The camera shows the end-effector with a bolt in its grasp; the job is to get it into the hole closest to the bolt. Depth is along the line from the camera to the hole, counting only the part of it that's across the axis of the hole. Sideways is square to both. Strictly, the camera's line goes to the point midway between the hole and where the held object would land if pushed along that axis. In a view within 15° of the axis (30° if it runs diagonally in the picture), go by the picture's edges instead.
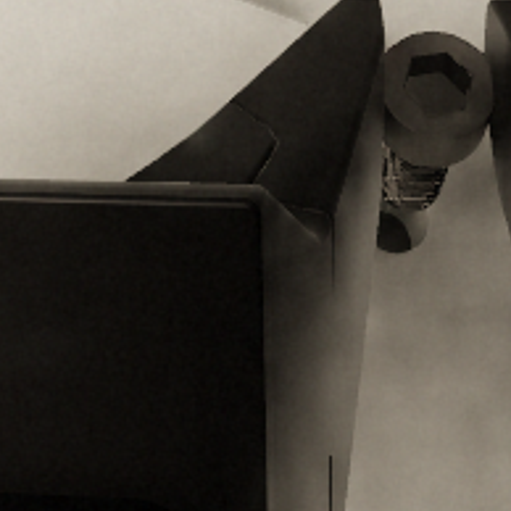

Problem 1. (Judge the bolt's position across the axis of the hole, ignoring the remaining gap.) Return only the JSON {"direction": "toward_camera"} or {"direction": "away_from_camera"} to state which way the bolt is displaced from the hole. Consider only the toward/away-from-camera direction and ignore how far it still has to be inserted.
{"direction": "away_from_camera"}
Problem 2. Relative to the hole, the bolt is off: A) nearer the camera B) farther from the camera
B
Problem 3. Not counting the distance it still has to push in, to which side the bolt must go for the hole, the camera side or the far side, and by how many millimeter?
To the camera side, 2.3 mm.
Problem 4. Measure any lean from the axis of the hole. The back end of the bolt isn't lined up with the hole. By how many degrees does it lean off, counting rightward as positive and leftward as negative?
-4.8°
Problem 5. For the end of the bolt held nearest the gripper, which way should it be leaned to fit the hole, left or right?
right
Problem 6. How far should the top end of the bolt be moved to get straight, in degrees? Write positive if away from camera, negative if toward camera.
-2.0°
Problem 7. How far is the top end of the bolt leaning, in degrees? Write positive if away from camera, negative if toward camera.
+2.0°
